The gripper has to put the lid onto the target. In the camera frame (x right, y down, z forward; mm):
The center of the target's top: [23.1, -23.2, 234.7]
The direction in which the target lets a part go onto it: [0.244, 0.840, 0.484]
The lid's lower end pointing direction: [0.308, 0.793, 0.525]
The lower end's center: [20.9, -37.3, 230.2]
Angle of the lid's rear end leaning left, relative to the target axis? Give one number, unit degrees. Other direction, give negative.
4

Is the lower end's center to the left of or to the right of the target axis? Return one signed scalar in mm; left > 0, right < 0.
-1

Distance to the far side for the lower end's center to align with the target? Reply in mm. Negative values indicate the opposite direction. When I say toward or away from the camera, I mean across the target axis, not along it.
-3

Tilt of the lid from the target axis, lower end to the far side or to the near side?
far side
